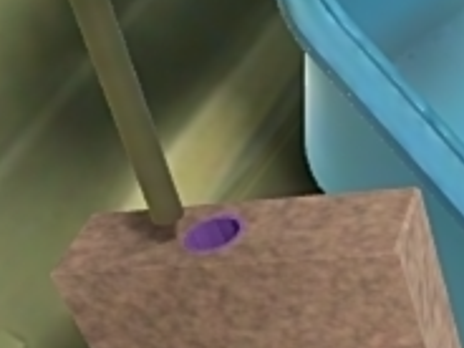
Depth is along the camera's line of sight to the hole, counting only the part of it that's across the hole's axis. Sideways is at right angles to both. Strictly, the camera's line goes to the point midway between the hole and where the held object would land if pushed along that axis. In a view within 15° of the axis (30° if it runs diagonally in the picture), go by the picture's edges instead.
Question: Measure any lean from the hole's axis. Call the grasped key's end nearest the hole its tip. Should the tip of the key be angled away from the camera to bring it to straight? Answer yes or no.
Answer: yes
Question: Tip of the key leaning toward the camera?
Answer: Yes
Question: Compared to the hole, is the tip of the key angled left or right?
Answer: Left.
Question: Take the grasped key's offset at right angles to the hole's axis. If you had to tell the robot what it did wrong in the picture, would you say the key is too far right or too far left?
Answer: I'd say it's too far left.
